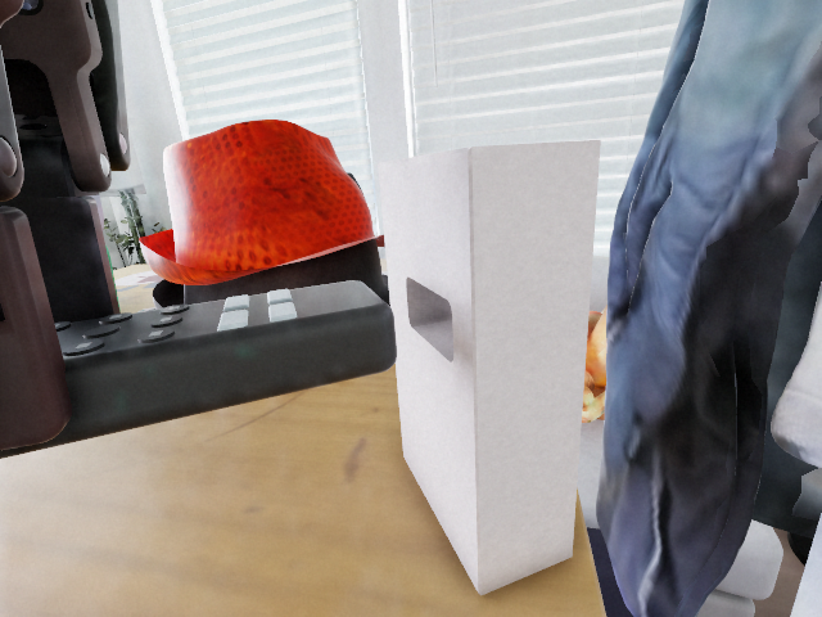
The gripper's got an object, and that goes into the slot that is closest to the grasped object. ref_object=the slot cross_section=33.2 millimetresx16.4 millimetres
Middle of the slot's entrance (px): [427, 315]
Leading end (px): [381, 318]
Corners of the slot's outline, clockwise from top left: [405, 274], [451, 302], [454, 365], [409, 324]
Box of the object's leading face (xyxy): [364, 279, 402, 366]
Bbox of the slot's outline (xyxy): [405, 274, 454, 365]
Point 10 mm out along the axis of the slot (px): [392, 321]
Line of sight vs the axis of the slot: 70°
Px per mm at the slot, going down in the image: 3.6
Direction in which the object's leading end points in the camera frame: [0.94, -0.17, 0.31]
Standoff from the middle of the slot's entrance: 14 mm
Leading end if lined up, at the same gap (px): [378, 324]
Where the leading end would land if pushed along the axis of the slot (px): [431, 309]

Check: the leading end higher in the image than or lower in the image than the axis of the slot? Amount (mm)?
Higher, 1 mm

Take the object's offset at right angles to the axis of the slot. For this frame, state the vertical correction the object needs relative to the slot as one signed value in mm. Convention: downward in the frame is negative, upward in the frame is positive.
-1 mm

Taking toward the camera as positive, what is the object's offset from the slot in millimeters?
4 mm

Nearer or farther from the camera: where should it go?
farther

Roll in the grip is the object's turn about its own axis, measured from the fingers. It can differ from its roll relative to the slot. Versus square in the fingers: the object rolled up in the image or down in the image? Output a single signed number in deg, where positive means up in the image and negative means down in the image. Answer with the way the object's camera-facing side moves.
+1
